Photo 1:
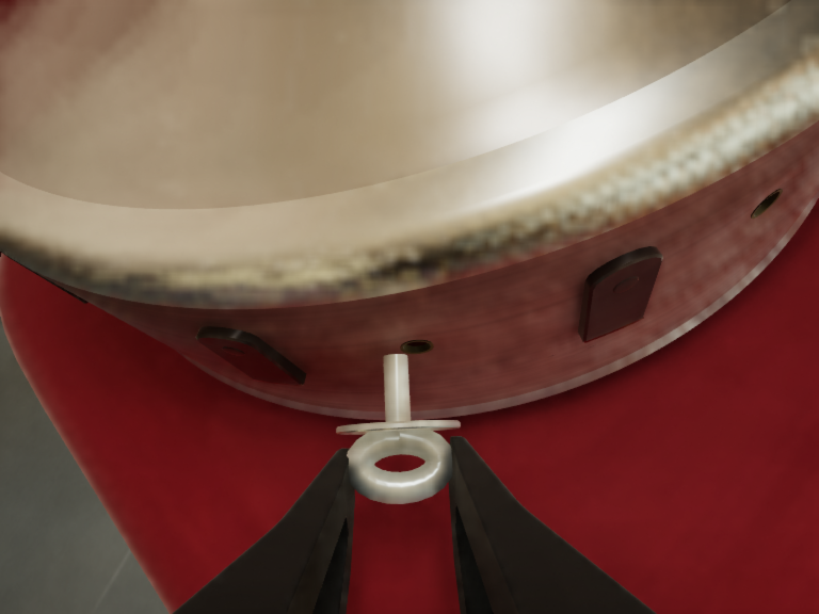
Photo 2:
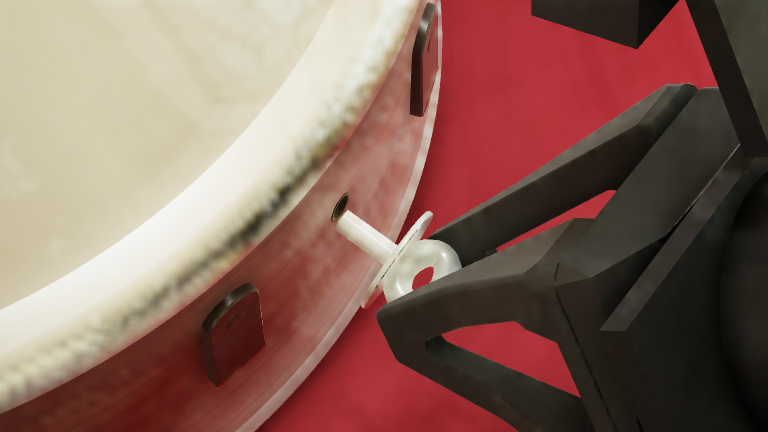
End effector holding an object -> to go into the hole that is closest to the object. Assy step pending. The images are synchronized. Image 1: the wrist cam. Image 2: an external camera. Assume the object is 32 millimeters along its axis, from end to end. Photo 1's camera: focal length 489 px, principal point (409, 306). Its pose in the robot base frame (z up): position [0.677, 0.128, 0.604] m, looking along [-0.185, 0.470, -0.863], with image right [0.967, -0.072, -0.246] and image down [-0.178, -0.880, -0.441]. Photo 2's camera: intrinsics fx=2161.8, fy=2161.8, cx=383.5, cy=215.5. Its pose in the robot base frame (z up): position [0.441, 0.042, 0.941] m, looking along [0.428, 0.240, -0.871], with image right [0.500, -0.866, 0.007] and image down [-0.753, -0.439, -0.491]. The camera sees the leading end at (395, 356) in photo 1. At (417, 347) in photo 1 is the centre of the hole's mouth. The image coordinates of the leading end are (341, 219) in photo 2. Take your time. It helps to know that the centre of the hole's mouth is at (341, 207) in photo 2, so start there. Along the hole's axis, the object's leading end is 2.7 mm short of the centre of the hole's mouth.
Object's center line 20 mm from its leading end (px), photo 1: (399, 446)
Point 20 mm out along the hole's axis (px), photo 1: (423, 432)
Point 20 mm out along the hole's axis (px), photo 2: (414, 246)
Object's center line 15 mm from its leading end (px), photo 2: (393, 257)
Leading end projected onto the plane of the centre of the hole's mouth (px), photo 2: (331, 214)
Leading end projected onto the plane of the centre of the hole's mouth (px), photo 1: (394, 345)

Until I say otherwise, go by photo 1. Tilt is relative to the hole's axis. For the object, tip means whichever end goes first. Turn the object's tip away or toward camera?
away

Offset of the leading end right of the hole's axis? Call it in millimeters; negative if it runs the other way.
-5.1

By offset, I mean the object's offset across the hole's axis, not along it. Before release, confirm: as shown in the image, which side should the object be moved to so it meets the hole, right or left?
Right

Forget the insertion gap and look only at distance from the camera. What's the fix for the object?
Move it away from the camera.

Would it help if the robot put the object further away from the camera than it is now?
Yes
